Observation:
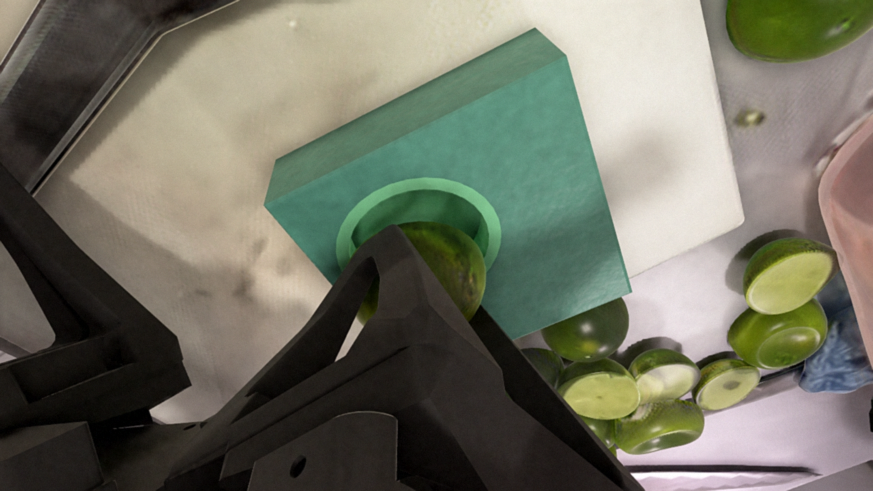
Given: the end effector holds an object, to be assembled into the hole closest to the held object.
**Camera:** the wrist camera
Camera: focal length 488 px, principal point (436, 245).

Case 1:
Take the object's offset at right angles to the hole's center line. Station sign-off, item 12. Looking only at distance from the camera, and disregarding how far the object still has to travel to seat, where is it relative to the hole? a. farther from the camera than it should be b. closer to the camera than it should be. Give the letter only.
a
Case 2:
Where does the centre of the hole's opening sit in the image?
(420, 248)
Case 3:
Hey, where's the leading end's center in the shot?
(415, 277)
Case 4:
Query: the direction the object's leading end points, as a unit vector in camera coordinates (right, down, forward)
[-0.13, -0.59, 0.79]
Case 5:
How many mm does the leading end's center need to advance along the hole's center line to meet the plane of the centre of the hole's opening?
7.4 mm
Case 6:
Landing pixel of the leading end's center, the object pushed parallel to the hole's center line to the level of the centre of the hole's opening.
(413, 262)
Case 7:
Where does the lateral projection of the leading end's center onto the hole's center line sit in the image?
(422, 262)
